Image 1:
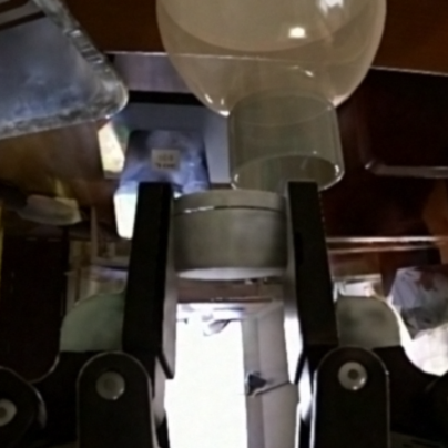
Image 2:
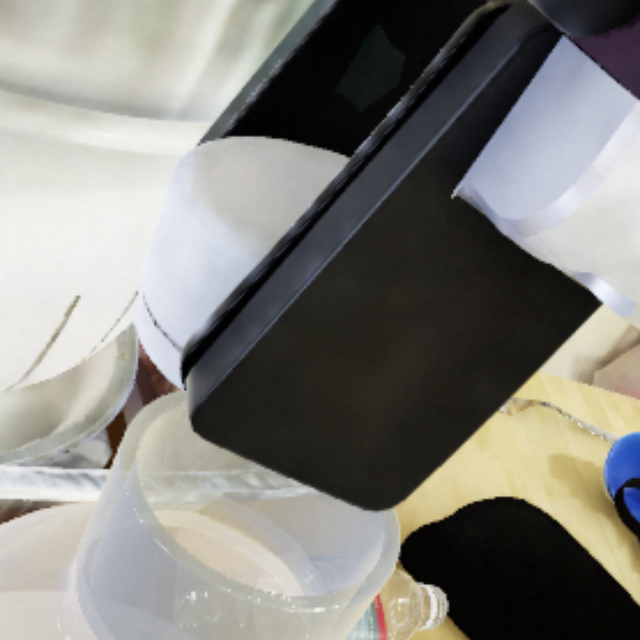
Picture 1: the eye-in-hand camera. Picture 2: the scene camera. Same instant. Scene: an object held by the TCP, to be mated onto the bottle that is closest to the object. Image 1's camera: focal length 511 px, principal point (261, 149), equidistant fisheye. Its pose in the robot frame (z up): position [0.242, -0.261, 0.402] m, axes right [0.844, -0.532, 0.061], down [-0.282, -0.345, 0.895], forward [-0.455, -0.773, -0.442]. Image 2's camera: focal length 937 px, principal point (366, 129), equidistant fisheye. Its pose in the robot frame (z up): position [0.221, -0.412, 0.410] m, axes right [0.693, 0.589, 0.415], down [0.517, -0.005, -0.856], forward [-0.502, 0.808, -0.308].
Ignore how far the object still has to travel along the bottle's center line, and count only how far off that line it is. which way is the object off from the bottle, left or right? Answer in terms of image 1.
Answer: left

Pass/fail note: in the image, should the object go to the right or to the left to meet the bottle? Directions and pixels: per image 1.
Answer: To the right

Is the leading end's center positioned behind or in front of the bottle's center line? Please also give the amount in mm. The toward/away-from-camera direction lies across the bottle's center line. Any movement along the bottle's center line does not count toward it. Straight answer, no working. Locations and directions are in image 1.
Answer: in front, 1.1 mm

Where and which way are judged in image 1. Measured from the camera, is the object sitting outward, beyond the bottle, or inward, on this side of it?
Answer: Inward

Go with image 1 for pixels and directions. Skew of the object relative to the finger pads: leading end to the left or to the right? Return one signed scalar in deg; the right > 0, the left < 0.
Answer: -0.8

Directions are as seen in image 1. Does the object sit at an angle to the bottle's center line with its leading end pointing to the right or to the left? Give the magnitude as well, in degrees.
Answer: right, 1.1°

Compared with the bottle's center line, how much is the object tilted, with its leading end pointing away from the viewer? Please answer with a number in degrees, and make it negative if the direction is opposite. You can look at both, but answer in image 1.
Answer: -6.2

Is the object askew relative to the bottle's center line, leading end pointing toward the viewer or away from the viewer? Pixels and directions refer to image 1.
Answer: toward
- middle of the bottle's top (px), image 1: (287, 177)
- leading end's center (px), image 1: (228, 204)
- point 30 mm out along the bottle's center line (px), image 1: (298, 310)
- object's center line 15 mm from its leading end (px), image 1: (230, 272)
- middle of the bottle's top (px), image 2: (266, 488)
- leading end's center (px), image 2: (271, 341)
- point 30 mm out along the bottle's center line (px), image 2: (422, 196)
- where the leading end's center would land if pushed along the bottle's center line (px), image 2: (248, 388)
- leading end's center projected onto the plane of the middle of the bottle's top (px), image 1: (227, 179)

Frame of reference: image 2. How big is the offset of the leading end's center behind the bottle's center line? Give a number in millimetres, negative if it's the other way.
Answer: 12.2

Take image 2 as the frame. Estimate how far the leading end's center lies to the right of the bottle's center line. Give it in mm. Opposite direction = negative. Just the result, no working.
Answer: -5.6

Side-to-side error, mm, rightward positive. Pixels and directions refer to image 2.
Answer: -5.6 mm
